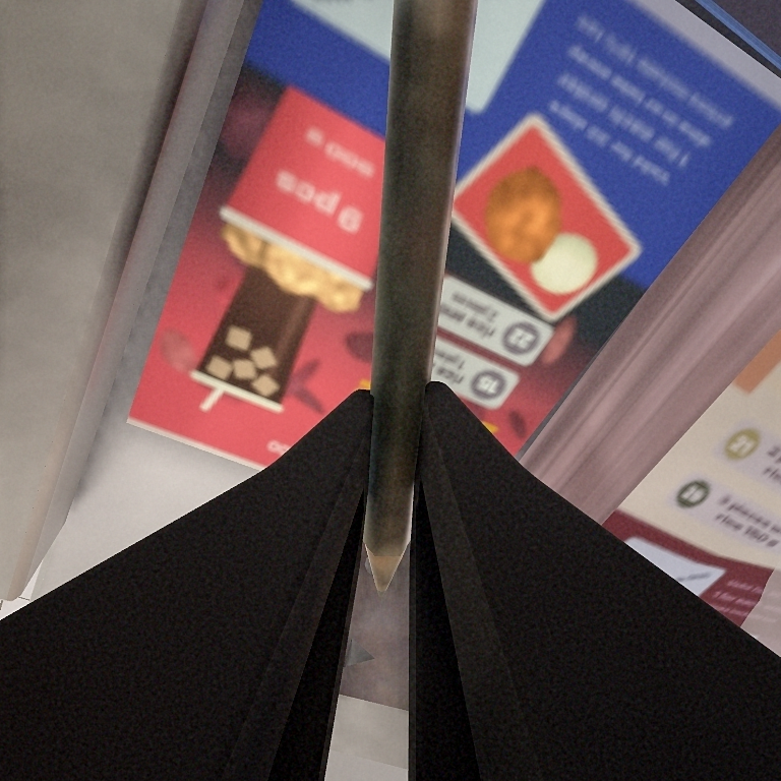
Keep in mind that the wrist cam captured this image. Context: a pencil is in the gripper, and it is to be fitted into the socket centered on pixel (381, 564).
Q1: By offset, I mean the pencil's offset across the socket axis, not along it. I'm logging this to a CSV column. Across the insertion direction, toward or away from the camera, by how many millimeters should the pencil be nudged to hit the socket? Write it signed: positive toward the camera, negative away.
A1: -8.7
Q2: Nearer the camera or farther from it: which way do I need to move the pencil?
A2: Farther from it.
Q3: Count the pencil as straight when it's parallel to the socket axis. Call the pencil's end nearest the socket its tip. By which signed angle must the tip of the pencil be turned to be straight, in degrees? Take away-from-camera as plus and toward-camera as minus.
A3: +2.1°
